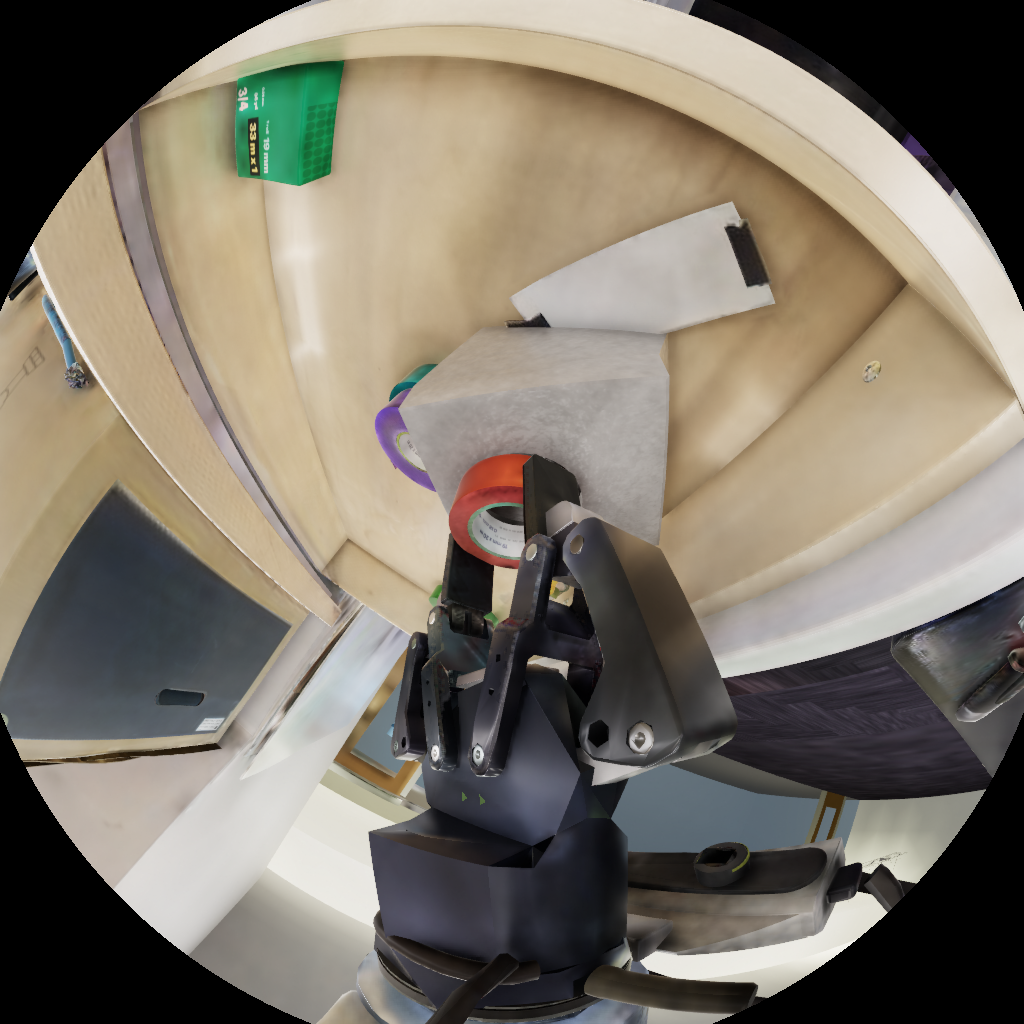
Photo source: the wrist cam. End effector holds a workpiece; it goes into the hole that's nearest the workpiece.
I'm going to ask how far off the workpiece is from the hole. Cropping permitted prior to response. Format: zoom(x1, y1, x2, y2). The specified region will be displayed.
zoom(410, 390, 610, 590)
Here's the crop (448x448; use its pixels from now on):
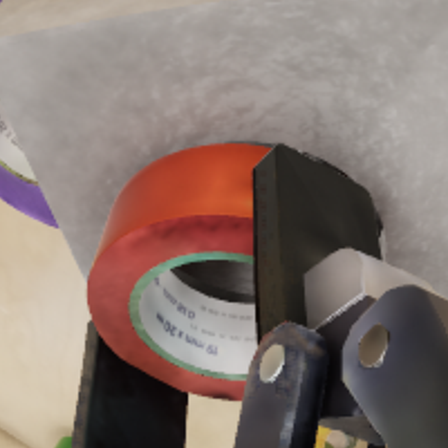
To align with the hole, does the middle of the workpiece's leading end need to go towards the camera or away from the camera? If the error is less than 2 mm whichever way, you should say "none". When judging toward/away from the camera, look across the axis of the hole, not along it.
none
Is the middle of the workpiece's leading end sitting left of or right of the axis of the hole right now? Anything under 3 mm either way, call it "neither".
neither
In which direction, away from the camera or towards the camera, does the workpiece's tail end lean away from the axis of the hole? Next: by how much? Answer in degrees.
0°
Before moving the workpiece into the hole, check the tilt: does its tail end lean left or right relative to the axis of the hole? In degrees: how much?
0°
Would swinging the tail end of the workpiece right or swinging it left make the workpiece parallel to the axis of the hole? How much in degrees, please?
0°
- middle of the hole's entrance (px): (251, 248)
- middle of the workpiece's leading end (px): (240, 247)
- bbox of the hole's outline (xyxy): [118, 141, 385, 335]
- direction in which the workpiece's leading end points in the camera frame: [0.12, -0.73, 0.67]
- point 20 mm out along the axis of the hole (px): (239, 327)
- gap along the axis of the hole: 0.9 mm
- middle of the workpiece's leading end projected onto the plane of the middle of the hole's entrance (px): (240, 244)
